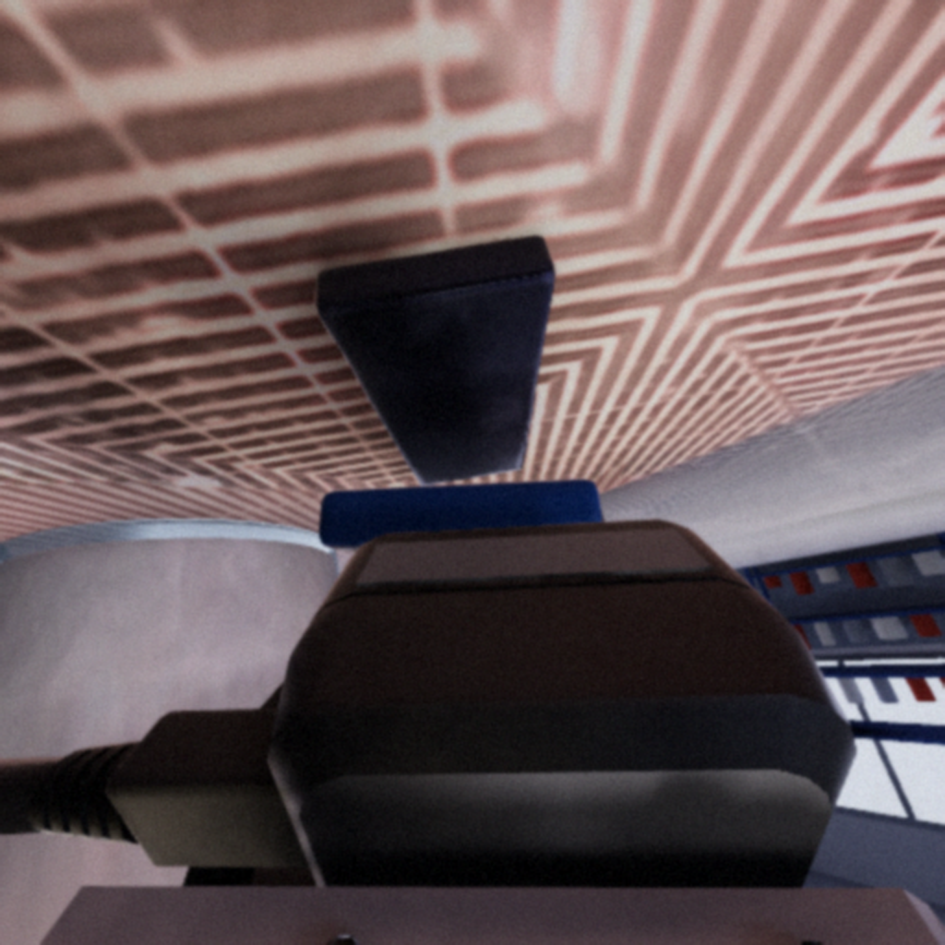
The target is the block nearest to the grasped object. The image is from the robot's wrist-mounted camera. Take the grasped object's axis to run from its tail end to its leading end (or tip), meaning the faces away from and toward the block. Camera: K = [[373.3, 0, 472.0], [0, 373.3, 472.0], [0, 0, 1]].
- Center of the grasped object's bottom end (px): [476, 523]
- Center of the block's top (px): [461, 423]
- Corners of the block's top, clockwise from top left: [312, 310], [558, 269], [523, 470], [420, 488]
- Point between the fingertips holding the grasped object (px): [477, 534]
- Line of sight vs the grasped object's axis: 83 deg
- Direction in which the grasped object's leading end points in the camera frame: [-0.04, -0.97, 0.25]
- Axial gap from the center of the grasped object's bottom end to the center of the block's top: 4.63 cm
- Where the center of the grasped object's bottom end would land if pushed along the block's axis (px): [459, 418]
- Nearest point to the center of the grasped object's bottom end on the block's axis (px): [478, 526]
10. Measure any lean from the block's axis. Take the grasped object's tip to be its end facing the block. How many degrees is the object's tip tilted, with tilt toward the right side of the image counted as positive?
7°
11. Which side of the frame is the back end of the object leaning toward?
Left
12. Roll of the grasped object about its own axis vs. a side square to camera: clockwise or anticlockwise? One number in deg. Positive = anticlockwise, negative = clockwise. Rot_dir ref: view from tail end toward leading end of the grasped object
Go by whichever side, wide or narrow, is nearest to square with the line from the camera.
3
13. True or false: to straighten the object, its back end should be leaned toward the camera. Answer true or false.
true
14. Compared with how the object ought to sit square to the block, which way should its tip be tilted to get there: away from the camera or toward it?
Away from the camera
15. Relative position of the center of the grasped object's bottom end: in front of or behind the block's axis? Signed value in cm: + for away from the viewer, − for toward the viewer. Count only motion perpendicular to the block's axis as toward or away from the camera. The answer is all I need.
-0.44
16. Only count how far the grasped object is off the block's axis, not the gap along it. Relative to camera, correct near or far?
Far
